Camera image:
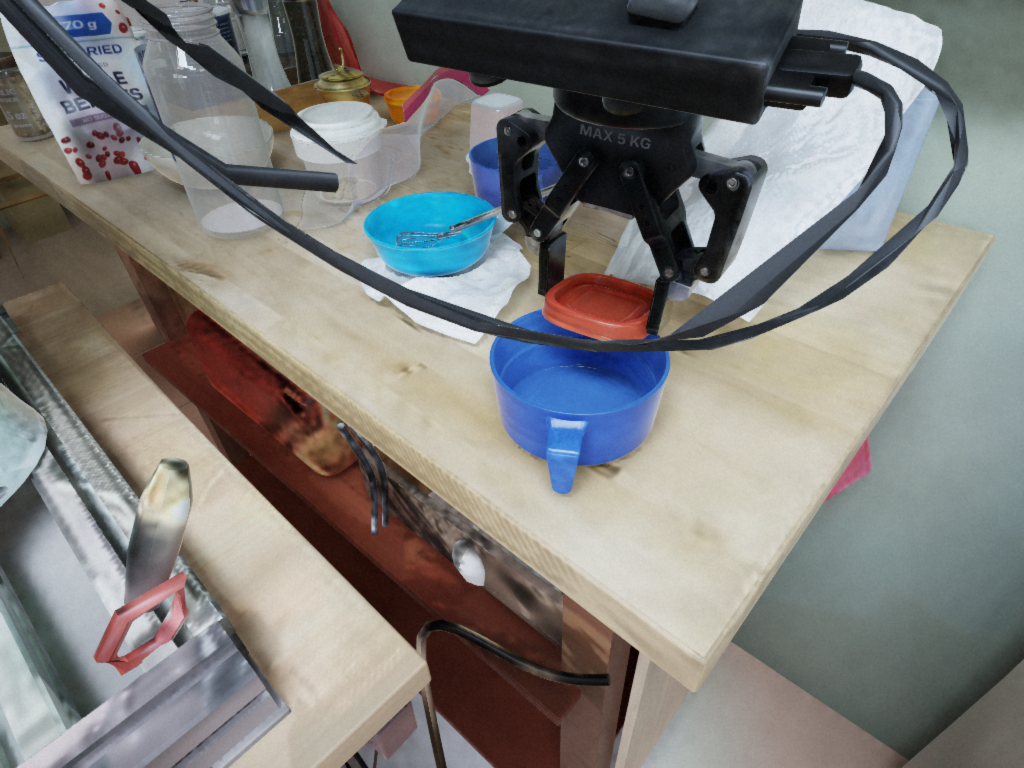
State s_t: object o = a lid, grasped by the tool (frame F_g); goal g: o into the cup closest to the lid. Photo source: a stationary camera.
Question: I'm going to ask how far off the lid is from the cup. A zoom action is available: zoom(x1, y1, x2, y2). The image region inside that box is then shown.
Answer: zoom(430, 160, 780, 510)
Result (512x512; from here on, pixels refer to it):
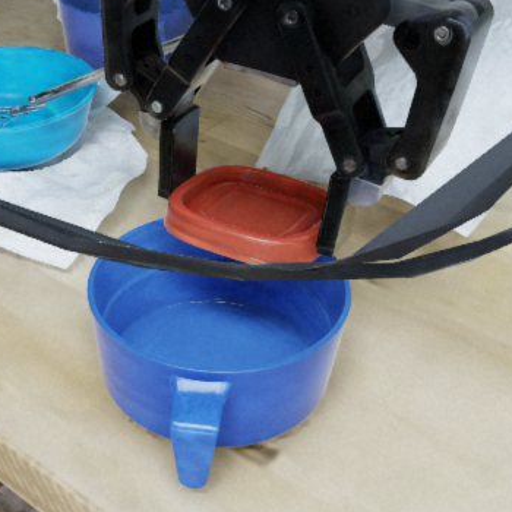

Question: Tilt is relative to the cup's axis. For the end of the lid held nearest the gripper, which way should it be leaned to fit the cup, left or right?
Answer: left

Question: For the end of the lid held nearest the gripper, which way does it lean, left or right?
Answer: right

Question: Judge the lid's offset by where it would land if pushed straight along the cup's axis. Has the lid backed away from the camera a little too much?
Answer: Yes

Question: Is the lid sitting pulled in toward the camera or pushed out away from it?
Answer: Pushed out away from the camera, 30 mm.

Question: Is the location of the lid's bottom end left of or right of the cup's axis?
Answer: Right

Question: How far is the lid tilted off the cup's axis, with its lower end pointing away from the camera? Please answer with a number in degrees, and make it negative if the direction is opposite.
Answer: -7

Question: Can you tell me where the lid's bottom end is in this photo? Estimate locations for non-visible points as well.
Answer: [254, 225]

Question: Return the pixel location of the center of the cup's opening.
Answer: [217, 282]

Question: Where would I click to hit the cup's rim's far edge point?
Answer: [223, 213]

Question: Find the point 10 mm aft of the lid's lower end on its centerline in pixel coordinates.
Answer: [257, 204]

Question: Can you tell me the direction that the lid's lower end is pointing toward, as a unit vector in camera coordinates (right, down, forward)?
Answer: [-0.07, 0.83, 0.56]

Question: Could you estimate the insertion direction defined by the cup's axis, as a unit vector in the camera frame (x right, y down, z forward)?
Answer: [0.03, 0.76, 0.64]

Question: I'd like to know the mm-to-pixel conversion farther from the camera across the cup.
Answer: 1.5

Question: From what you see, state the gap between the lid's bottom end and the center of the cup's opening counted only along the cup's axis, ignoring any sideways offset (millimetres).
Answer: 9 mm

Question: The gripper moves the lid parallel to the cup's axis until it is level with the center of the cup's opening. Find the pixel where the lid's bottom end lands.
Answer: [252, 243]
